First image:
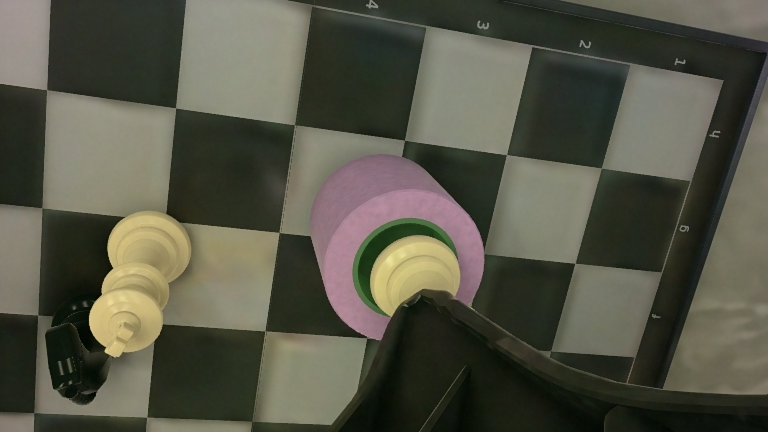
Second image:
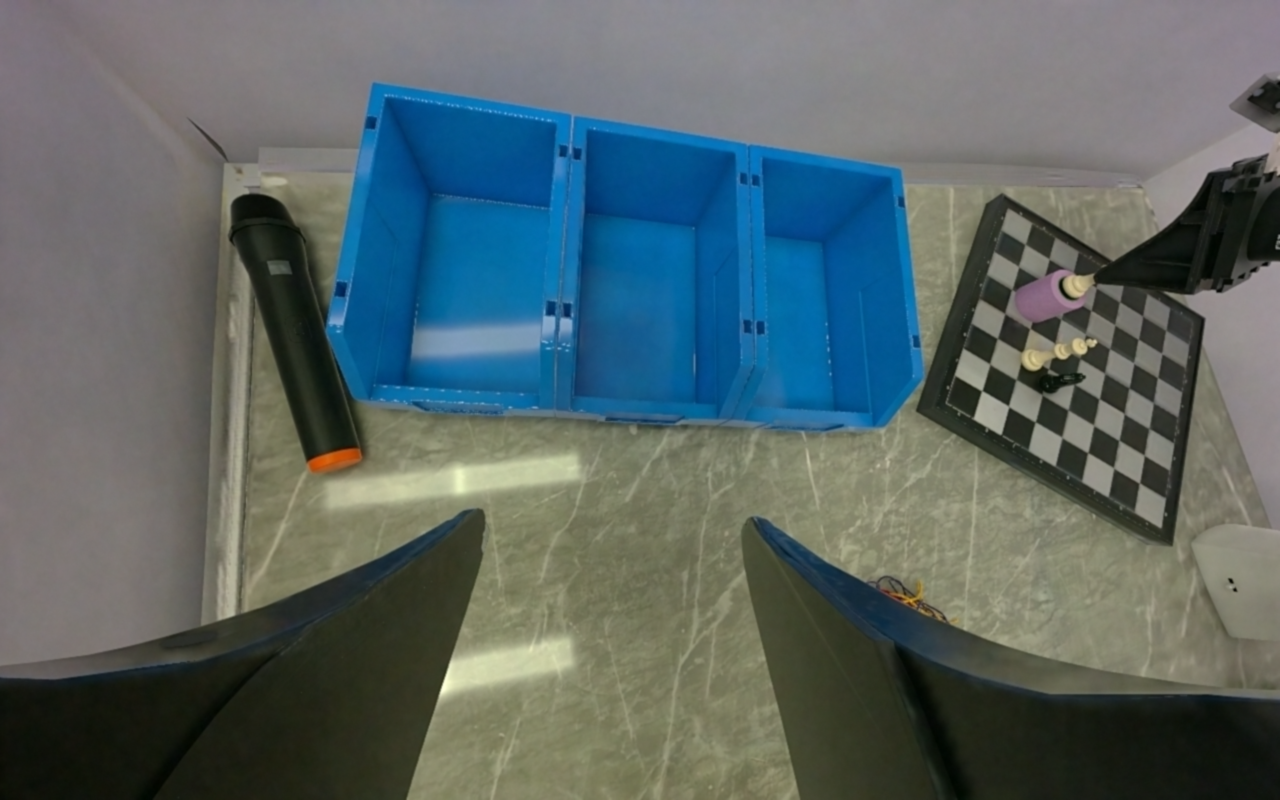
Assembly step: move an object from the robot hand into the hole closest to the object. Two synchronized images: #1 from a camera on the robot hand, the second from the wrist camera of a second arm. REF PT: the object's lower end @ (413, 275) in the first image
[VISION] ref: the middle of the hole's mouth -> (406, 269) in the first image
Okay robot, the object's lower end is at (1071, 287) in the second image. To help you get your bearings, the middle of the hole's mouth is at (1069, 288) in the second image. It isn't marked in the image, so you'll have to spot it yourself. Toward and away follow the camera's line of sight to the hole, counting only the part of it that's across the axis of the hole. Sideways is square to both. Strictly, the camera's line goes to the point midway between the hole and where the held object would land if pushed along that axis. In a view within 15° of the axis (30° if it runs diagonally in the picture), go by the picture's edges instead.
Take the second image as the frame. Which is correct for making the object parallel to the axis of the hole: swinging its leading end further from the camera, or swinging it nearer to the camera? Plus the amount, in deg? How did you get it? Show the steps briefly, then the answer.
If it were straight, the object would be seen about 59° from end-on
It's seen about 62° from end-on
Its tail end leans 62 - 59 = 3° further from the camera, so its leading end points nearer to the camera
=> further, 3 deg

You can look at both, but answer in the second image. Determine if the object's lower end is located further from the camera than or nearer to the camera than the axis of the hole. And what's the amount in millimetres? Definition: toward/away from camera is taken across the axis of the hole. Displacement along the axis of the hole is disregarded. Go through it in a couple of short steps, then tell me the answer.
The second image: leading end at (1071, 287), hole at (1069, 288)
The first image: leading end at (413, 275), hole at (406, 269)
Let g be the gap along the axis, d the offset away from the second image's camera, and s the offset downward in the second image
s ≈ -0.4 mm
In the second image it looks 2.2 mm out along the axis: 0.85 g + 0.52 d = 2.2
In the first image it looks 2.5 mm out along the axis: 0.45 g + 0.88 d + 0.18 s = 2.5
Solving: g = 1.2 mm, d = 2.3 mm
=> further, 2.3 mm
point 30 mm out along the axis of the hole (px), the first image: (434, 318)
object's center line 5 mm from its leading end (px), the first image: (418, 283)
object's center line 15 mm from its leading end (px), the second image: (1087, 280)
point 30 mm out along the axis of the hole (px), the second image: (1101, 275)
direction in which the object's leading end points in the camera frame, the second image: [-0.22, 0.22, 0.95]
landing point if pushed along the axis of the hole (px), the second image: (1070, 287)
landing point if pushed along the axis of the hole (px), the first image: (412, 273)

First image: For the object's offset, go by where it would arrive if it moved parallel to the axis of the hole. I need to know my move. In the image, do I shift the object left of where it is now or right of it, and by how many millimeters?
Left of it, 0.9 mm

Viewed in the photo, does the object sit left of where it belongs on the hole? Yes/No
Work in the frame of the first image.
No
